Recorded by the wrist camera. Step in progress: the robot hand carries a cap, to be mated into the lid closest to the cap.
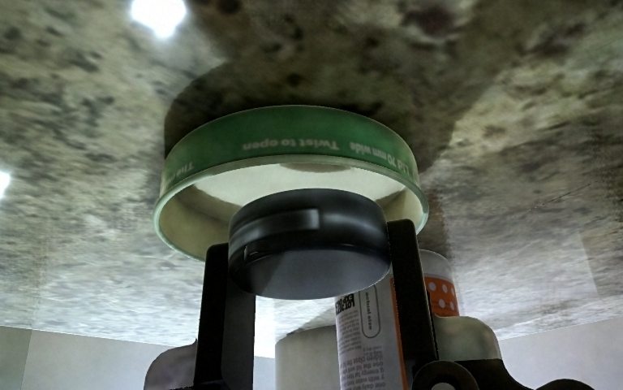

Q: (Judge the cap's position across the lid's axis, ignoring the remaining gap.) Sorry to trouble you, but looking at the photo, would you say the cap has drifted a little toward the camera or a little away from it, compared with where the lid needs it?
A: toward
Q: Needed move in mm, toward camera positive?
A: -7.5 mm
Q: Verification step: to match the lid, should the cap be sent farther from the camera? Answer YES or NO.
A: YES
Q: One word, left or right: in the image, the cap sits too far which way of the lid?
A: right
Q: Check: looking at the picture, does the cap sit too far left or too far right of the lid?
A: Too far right
